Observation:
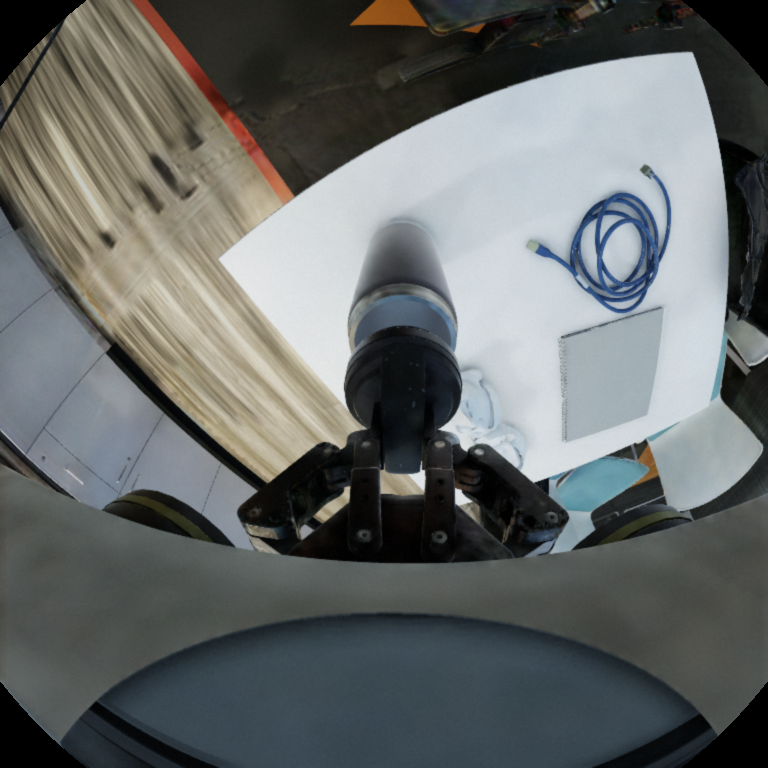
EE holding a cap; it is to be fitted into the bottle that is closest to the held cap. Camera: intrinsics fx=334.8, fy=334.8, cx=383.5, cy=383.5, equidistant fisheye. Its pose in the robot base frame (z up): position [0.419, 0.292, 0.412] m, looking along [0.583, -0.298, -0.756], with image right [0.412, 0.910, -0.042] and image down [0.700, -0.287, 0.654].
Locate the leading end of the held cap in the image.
(403, 368)
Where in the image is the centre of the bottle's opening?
(402, 343)
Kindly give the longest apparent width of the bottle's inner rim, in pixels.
97 px
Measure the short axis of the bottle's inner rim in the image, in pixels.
80 px
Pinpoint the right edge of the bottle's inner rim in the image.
(451, 343)
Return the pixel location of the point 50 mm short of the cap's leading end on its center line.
(402, 420)
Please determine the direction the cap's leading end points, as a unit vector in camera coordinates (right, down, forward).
[0.05, -0.65, 0.75]
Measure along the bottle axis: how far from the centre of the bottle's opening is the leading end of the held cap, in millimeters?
16.1 mm
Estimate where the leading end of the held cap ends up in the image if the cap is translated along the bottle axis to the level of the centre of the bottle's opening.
(403, 354)
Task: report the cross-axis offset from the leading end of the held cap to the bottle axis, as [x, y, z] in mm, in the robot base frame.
[-9.2, 3.5, 0.0]
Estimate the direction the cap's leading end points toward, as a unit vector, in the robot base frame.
[0.00, 0.00, -1.00]
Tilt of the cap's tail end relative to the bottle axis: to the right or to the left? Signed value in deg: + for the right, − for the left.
0
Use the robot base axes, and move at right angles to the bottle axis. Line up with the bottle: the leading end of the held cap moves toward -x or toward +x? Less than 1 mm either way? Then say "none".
-x
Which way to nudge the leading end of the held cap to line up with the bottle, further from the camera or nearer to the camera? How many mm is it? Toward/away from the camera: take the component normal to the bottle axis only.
nearer, 9.8 mm
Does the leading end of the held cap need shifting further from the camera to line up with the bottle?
no
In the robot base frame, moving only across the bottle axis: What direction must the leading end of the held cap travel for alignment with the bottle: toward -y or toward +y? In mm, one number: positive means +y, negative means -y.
3.5
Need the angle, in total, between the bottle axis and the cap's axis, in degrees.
0 degrees
